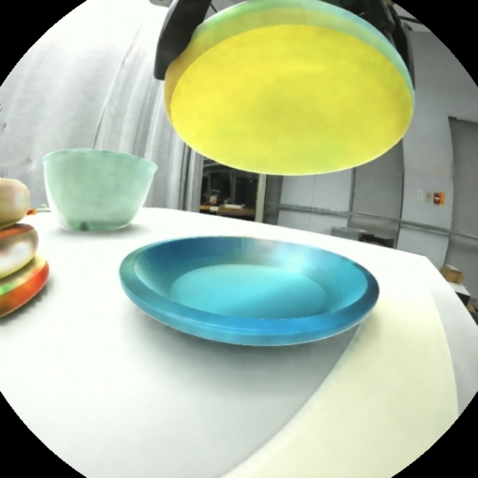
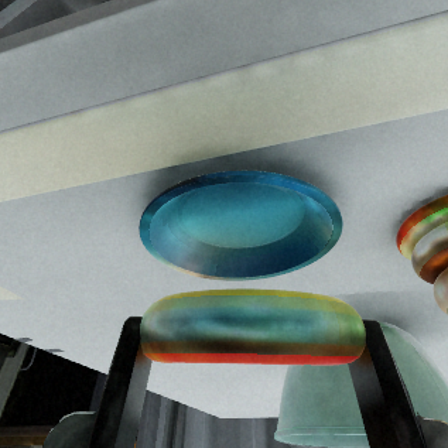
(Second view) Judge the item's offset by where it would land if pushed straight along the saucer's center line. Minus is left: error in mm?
4 mm

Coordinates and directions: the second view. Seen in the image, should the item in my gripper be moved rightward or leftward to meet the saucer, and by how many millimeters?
Leftward, 4 mm

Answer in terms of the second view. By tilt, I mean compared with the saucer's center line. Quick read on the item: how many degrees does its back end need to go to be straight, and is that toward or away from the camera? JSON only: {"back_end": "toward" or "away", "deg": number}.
{"back_end": "toward", "deg": 14}

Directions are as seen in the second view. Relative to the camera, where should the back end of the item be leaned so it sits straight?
Toward the camera

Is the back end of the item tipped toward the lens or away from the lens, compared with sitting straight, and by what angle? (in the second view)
Away from the lens, 14°

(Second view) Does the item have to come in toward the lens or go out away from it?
out

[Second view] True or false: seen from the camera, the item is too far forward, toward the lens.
True
